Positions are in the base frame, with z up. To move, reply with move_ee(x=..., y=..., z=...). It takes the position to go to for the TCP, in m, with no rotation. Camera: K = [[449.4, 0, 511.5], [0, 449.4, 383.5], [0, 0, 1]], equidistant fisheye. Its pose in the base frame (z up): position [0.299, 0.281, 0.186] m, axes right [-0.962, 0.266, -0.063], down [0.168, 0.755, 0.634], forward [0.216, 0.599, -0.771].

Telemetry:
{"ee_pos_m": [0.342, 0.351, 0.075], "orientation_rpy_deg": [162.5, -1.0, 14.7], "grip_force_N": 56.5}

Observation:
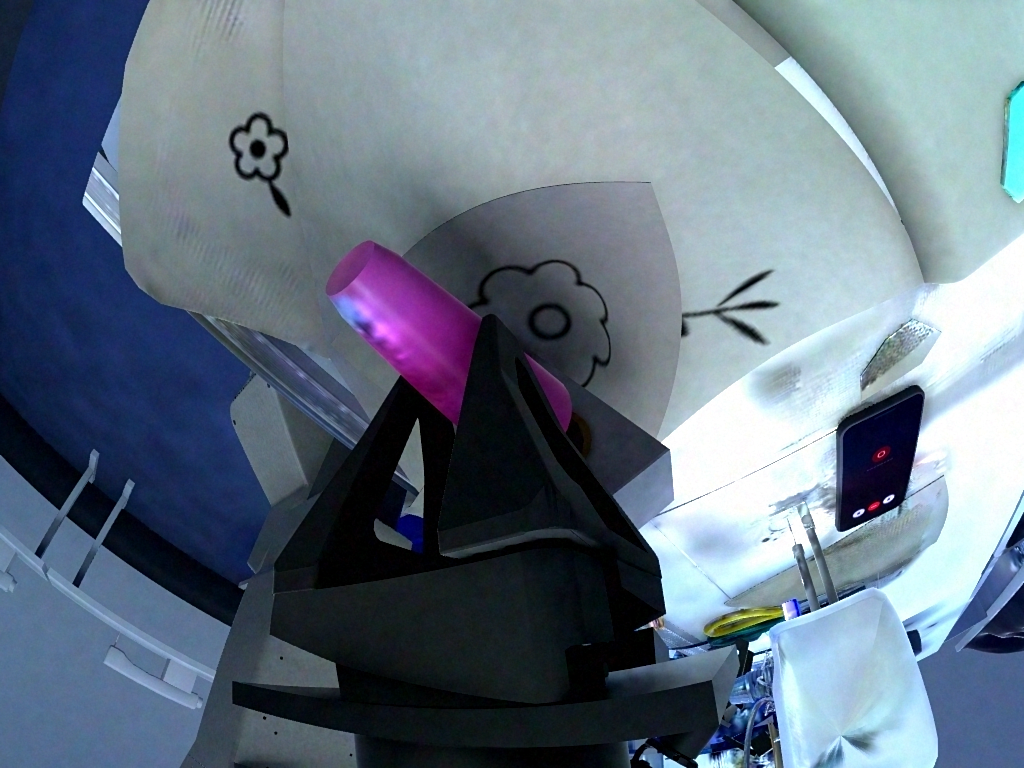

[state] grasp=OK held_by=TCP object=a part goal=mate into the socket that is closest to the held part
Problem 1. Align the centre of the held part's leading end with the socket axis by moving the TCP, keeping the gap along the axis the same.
move_ee(x=0.343, y=0.351, z=0.072)

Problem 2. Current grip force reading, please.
56.5 N
